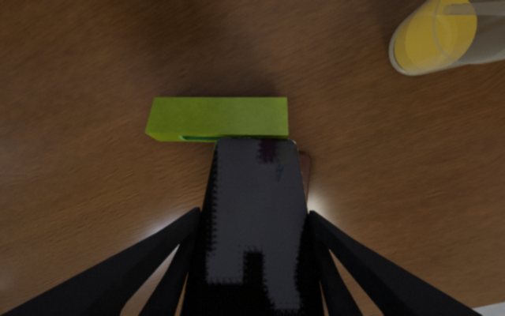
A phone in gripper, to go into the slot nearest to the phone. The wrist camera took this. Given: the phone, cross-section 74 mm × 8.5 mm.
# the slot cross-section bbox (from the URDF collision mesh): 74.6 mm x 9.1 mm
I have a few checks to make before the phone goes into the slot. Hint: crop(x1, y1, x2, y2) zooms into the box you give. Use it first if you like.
crop(120, 66, 370, 316)
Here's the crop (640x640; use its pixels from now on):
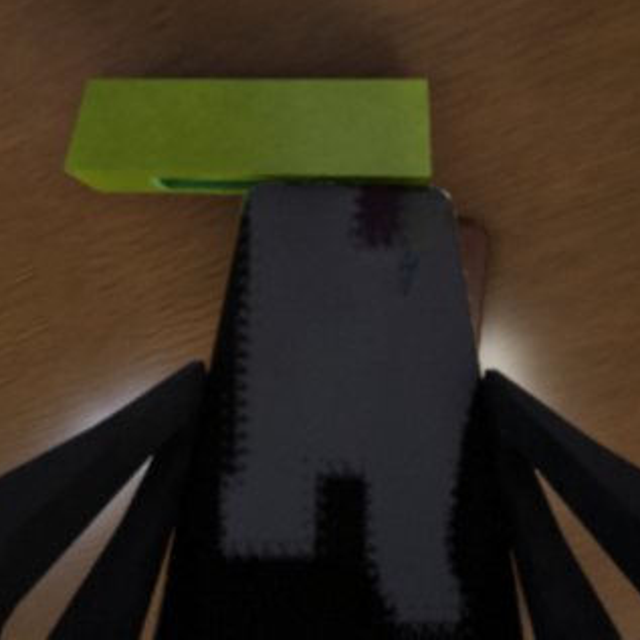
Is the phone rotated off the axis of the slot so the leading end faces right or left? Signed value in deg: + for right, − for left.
1
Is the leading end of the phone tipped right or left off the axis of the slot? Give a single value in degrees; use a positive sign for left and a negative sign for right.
-1
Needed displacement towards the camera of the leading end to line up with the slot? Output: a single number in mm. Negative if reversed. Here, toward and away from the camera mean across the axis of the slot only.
-8
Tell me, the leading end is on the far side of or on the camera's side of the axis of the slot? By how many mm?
8 mm to the camera's side
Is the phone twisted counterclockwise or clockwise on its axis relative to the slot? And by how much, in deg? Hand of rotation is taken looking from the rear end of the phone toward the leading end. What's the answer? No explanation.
2° clockwise
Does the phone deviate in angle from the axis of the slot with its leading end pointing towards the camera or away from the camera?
away
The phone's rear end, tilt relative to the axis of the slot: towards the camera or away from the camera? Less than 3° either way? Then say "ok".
towards
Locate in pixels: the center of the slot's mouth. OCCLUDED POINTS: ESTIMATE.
[257, 185]
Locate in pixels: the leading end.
[348, 188]
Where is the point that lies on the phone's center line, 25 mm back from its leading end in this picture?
[346, 246]
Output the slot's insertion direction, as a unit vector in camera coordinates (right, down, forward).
[0.04, -0.96, 0.29]
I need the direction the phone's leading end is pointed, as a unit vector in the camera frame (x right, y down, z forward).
[0.03, -0.84, 0.54]
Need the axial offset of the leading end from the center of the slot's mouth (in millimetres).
2
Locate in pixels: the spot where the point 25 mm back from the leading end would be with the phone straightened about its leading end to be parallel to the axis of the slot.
[345, 254]
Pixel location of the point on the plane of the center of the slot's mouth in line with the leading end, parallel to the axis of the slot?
[348, 184]
